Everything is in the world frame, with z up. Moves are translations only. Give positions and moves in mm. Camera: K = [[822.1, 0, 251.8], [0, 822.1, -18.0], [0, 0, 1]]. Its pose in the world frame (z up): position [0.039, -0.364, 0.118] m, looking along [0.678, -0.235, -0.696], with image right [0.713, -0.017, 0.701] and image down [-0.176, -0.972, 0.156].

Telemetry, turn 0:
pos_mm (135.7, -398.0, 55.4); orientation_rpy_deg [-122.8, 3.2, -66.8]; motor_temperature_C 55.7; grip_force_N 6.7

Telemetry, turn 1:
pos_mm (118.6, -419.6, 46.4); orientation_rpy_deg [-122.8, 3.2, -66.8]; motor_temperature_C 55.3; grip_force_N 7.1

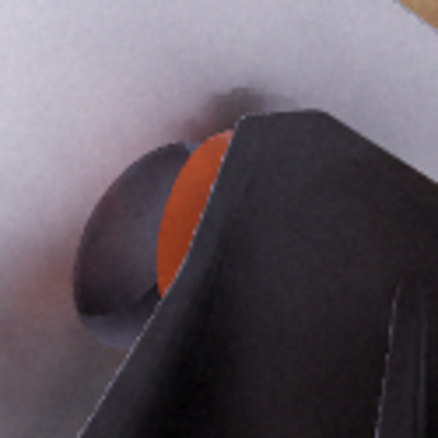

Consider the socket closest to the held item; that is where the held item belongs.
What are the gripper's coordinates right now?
(118.6, -419.6, 46.4)

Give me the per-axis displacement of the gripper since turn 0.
(-17.1, -21.6, -9.0)
